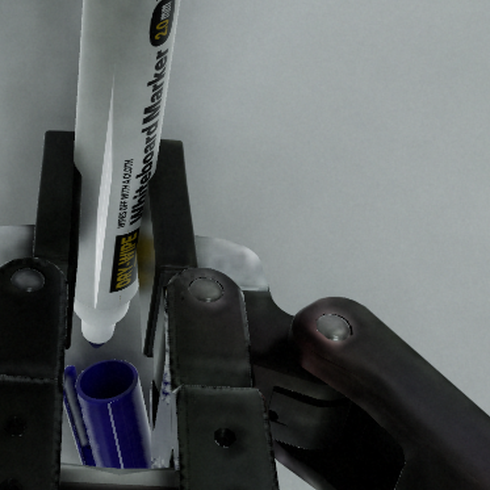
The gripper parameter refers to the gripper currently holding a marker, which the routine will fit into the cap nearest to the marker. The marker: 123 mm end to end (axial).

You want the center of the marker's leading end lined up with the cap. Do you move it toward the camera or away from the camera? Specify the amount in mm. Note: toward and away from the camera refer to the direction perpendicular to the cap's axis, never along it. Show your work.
Leading end at (96, 346), cap at (106, 379)
Gap along the axis ≈ 12.9 mm
Pushed straight in, it lands at (106, 388)
Its miss has a component of 8.1 px toward the camera
Scale that way ≈ 2.78 px/mm
Offset = 8.1 / 2.78 = 2.9 mm
Answer: away, 2.9 mm

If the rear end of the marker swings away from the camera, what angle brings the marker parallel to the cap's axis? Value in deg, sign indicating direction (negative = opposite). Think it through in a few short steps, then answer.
If it were straight, the marker would be seen about 52° from end-on
It's seen about 29° from end-on
Its rear end leans 52 - 29 = 23° toward the camera, so its leading end points away from the camera
Answer: 23

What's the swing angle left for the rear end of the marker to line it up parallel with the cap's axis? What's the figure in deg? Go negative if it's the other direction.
9

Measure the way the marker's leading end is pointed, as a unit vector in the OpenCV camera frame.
[-0.06, 0.67, 0.74]

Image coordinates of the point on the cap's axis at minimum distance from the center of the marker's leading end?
(97, 337)
